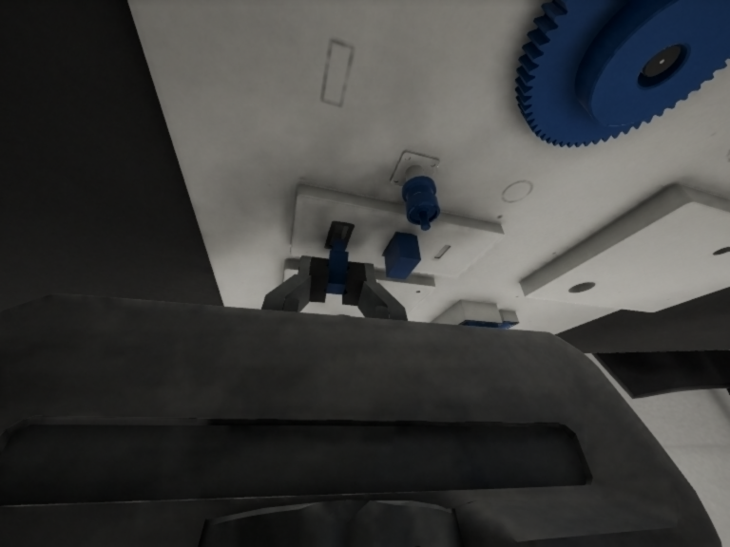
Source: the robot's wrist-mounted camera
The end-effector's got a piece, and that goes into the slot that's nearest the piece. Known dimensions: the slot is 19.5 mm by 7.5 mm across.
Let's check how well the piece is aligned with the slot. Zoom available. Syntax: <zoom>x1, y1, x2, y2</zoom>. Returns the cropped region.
<zoom>290, 210, 390, 310</zoom>
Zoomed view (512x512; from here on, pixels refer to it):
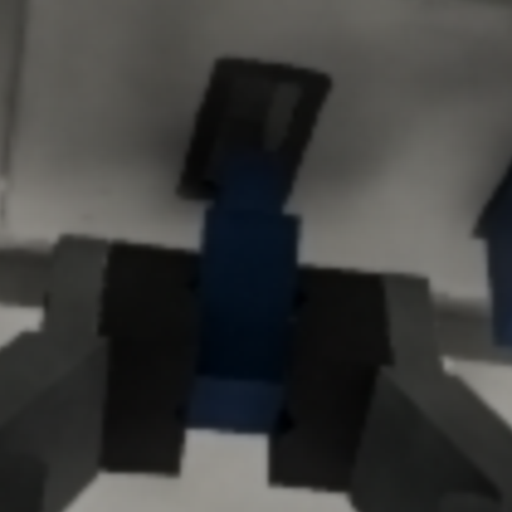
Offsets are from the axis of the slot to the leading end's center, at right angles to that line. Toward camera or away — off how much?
7.1 mm away from the camera.
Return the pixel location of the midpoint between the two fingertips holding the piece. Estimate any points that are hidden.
(238, 297)
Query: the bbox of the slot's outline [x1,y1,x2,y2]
[199, 73, 306, 196]
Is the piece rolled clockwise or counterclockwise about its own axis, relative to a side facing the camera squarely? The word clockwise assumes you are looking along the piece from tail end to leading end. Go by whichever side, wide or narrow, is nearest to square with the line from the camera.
clockwise
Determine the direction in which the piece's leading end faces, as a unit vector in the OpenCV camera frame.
[-0.02, -0.81, 0.59]
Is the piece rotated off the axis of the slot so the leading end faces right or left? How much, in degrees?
right, 1°
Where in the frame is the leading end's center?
(244, 205)
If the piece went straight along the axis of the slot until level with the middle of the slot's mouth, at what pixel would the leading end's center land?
(245, 178)
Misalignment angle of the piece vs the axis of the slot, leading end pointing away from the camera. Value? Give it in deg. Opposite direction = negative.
5
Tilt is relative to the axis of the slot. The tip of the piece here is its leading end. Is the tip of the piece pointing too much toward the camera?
No
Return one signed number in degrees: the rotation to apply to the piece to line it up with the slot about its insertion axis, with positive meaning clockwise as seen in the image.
5
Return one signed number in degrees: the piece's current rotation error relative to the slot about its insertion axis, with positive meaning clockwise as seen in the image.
-5
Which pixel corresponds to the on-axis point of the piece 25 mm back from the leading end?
(235, 394)
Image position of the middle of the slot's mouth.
(251, 138)
